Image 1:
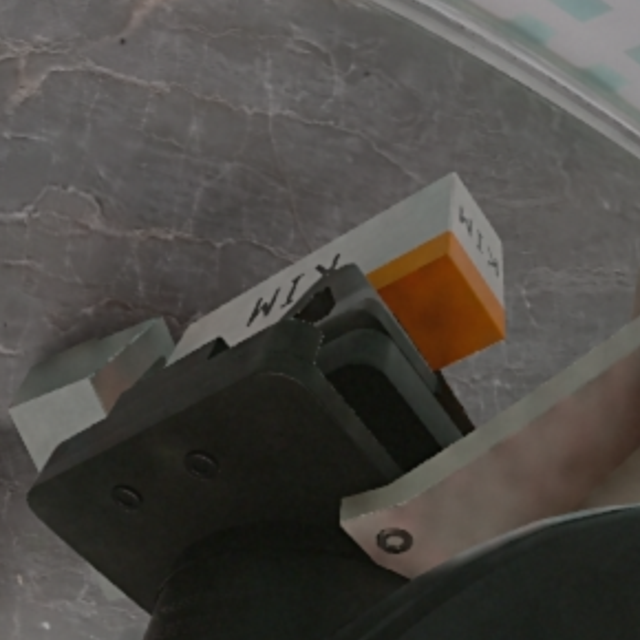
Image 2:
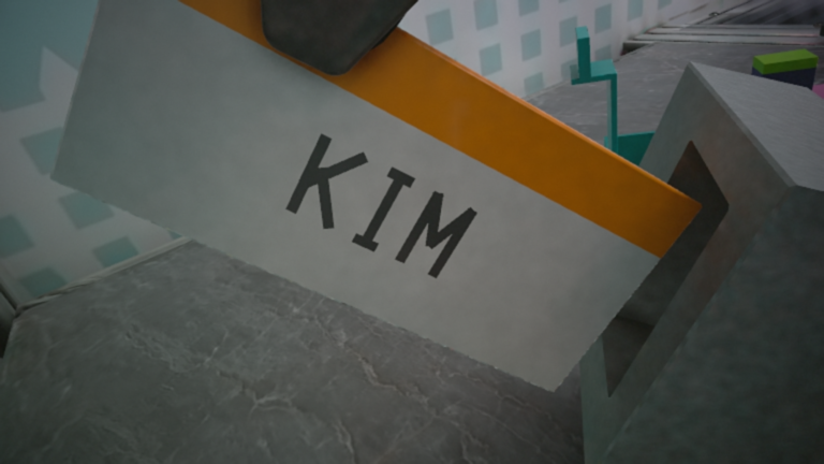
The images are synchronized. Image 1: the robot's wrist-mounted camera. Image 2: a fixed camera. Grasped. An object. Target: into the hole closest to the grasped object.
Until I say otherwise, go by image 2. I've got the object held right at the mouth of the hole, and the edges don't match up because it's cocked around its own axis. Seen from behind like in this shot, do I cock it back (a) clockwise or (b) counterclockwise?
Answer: a
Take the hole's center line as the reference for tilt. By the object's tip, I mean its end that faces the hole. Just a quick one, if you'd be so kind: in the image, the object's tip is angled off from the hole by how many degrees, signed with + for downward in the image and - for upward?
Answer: +10.4°
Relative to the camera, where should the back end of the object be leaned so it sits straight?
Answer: Away from the camera
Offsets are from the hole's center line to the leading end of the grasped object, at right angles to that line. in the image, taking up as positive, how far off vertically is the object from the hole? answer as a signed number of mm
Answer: -4.4 mm
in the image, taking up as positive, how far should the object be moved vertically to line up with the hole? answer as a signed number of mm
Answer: +4.4 mm
